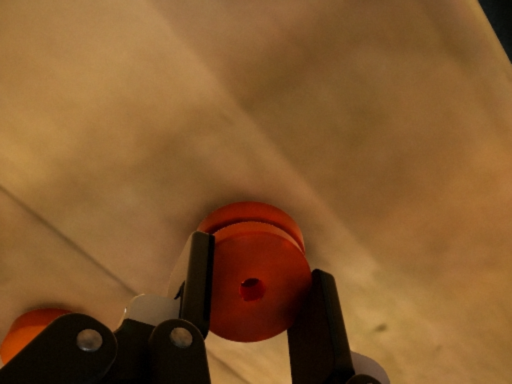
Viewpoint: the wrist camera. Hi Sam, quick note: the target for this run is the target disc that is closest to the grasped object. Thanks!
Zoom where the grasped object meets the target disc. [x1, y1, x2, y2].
[180, 154, 410, 384]
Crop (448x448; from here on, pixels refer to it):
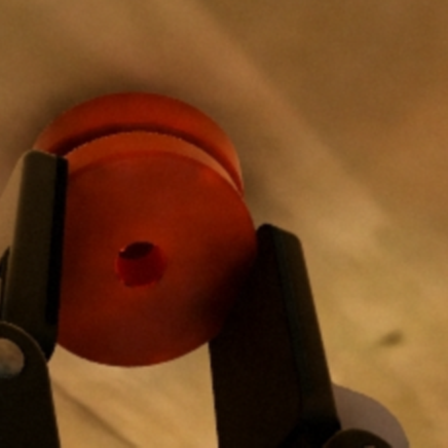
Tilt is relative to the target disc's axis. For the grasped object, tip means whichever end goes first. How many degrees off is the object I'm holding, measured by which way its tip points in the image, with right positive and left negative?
-8°
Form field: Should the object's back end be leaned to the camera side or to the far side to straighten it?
The back end should be leaned 15° to the far side.
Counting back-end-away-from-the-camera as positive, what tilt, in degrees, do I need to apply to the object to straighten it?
15 degrees
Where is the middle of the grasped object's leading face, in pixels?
(132, 237)
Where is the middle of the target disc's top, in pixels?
(133, 212)
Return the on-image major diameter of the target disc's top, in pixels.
223
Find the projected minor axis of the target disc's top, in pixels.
170
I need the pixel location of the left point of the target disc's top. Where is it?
(21, 213)
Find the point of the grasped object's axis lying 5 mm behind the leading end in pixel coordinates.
(137, 252)
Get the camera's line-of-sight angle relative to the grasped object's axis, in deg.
28
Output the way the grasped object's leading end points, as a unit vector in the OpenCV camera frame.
[-0.15, -0.30, 0.94]
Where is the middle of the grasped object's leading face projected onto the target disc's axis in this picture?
(133, 238)
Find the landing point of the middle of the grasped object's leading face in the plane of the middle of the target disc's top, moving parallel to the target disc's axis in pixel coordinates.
(132, 211)
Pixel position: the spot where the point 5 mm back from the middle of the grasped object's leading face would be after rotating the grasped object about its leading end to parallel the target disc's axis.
(132, 259)
